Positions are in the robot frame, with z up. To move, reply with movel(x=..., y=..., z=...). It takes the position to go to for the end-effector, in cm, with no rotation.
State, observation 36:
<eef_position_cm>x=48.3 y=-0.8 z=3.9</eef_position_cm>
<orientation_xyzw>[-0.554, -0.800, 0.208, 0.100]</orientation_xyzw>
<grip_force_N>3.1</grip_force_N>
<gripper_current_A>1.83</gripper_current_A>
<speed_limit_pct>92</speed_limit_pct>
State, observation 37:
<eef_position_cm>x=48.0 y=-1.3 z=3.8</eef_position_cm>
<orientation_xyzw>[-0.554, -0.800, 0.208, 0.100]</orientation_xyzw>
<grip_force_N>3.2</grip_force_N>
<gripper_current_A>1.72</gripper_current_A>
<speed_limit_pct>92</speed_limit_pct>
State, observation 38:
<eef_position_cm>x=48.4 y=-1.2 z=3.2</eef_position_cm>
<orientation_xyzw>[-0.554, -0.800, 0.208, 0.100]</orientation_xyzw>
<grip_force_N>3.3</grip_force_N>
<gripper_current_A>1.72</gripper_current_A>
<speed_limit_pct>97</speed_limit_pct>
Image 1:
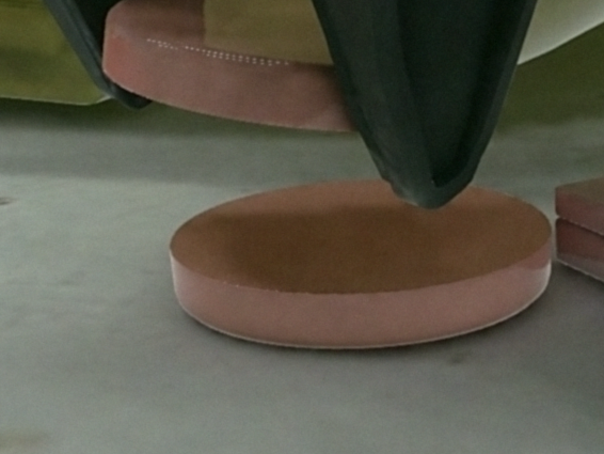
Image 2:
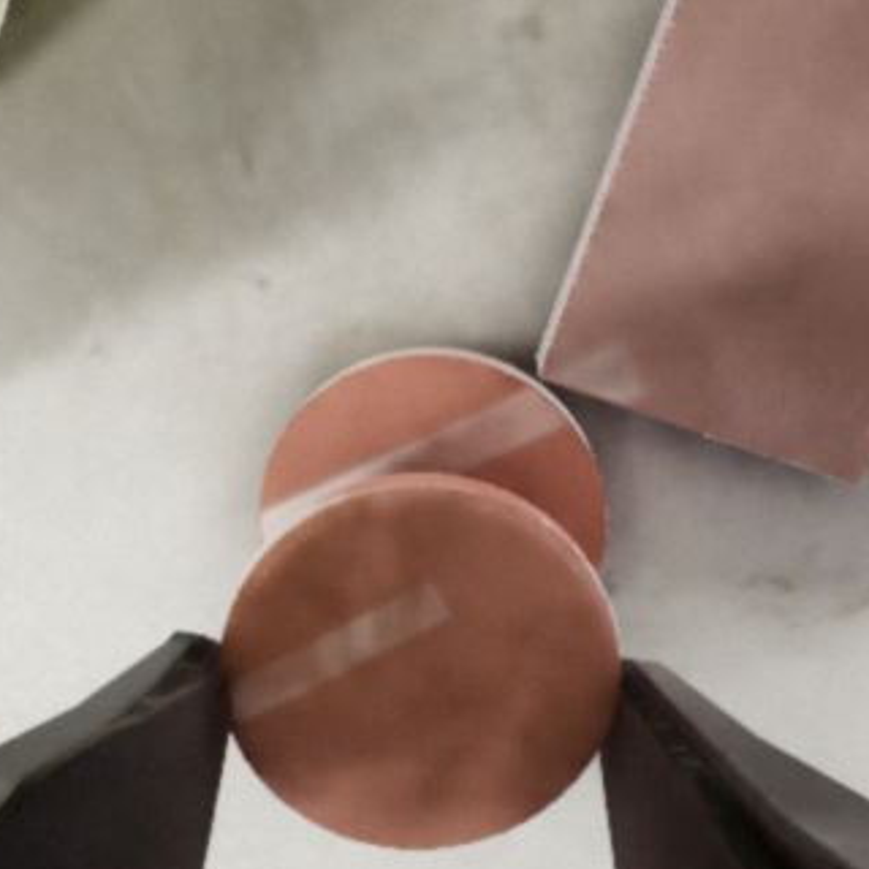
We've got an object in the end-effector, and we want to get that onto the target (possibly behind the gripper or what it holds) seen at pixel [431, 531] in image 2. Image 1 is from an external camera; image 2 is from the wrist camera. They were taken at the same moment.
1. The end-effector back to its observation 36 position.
movel(x=48.3, y=-0.8, z=3.9)
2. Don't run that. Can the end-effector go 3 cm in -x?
movel(x=45.4, y=-1.2, z=3.2)
